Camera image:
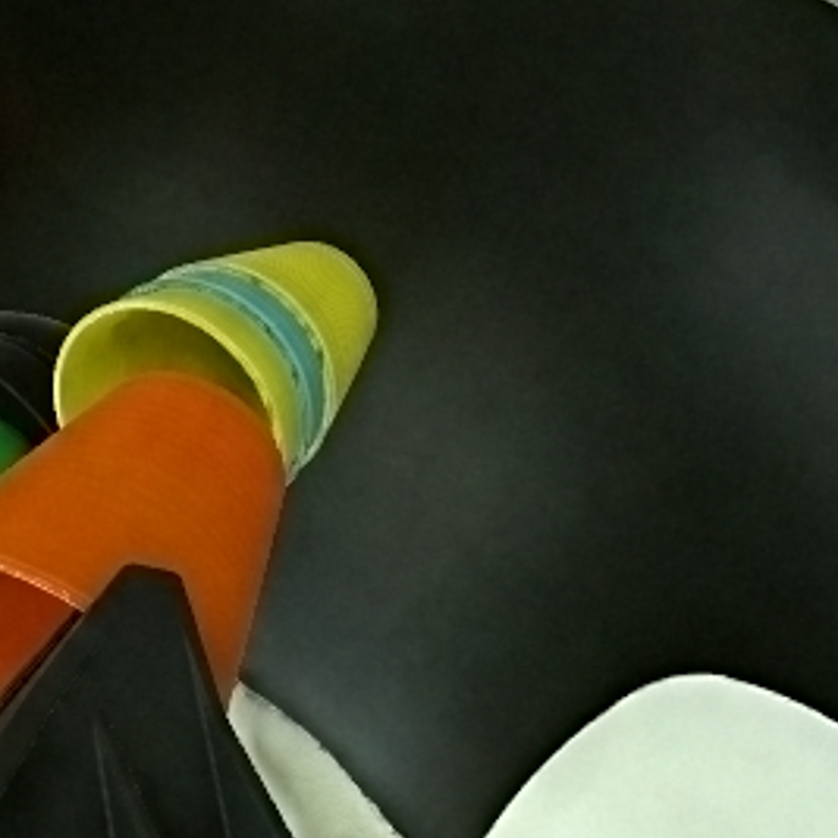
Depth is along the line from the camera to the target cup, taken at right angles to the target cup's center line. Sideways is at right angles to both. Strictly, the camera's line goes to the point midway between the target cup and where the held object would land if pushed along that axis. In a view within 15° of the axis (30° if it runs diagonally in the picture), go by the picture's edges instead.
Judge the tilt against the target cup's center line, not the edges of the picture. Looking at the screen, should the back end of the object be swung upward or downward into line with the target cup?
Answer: upward

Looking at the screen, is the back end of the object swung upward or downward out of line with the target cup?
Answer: downward

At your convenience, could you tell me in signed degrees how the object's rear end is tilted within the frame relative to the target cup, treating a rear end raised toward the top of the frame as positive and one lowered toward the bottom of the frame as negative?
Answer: -11°

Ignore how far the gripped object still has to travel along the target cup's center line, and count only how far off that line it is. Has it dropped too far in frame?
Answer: Yes

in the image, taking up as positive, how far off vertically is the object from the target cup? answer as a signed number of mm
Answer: -11 mm

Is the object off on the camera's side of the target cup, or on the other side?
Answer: the camera's side
